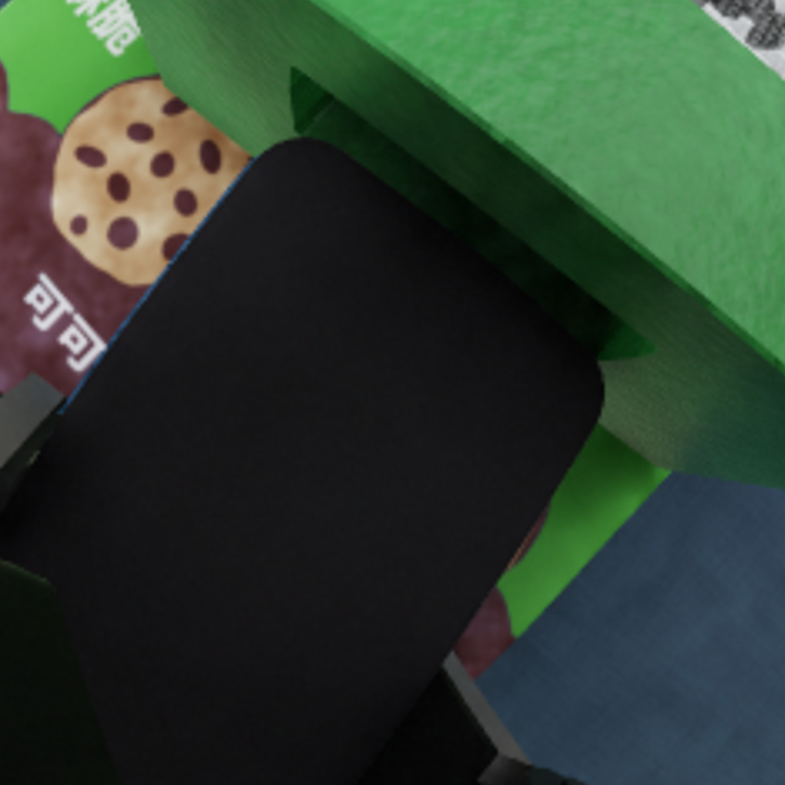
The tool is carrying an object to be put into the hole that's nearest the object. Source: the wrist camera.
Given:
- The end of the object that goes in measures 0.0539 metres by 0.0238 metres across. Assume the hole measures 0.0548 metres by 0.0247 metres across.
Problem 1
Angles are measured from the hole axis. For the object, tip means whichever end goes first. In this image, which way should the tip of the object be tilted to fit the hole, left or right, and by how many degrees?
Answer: Right, 2 degrees
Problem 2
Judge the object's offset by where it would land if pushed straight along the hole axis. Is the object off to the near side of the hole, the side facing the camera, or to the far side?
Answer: far
